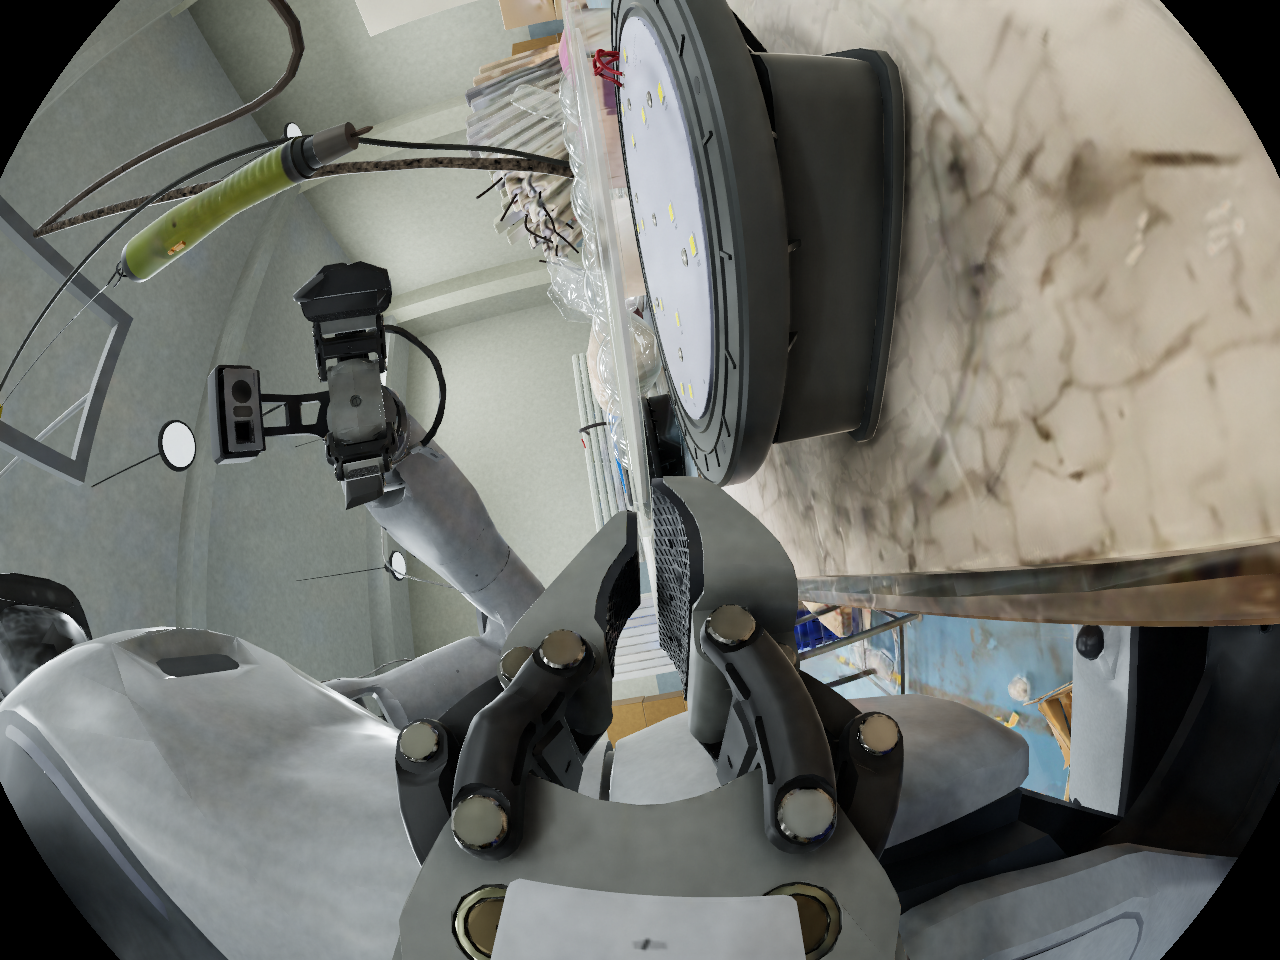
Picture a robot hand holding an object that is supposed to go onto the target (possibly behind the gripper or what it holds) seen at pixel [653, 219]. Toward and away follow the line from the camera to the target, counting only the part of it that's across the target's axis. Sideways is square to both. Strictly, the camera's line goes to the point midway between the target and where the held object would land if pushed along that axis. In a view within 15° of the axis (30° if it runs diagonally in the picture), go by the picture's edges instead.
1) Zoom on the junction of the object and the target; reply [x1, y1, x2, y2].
[270, 0, 1020, 750]
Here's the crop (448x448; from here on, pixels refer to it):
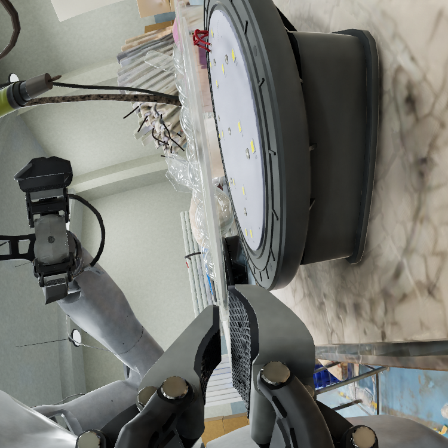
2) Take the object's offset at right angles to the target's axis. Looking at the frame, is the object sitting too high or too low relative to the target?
Too low
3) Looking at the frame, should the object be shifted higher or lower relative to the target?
Higher
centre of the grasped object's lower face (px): (202, 158)
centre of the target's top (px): (229, 131)
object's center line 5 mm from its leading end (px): (194, 159)
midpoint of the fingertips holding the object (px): (224, 307)
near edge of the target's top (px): (253, 120)
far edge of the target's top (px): (218, 136)
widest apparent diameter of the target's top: 244 px
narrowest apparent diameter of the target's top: 37 px
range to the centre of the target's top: 19.0 cm
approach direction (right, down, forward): [0.98, -0.19, 0.01]
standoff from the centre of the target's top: 19.5 mm
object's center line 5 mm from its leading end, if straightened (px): (194, 160)
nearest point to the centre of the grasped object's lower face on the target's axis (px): (198, 136)
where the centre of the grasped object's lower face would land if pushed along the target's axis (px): (233, 153)
